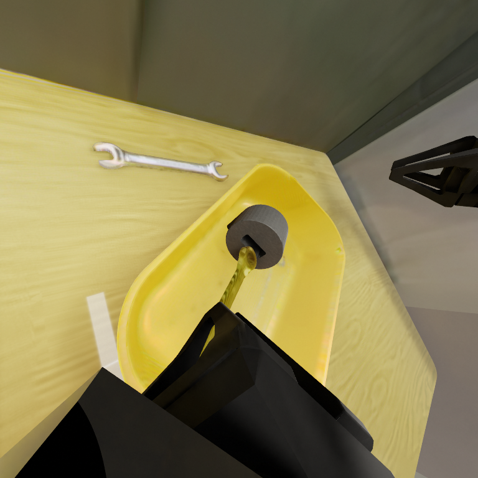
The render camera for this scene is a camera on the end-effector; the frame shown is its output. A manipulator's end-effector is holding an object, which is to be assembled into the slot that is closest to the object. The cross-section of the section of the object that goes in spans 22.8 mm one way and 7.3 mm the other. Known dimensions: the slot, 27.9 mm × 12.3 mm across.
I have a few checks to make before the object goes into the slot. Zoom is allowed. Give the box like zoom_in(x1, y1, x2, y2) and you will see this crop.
zoom_in(180, 210, 300, 330)
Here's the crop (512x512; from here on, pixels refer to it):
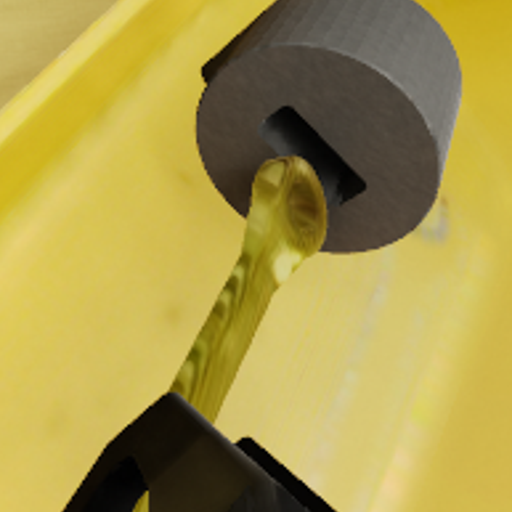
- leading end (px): (305, 177)
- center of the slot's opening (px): (311, 157)
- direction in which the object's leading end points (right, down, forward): [0.35, -0.54, 0.77]
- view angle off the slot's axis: 39.1°
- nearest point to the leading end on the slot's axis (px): (309, 160)
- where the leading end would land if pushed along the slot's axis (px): (306, 174)
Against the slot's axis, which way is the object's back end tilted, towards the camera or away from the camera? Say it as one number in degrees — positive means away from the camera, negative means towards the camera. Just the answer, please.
0.9
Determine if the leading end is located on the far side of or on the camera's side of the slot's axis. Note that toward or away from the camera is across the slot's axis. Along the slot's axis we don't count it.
far side
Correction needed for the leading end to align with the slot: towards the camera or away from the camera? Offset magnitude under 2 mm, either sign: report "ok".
towards
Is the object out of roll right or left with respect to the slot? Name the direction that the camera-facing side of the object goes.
right
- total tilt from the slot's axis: 0.9°
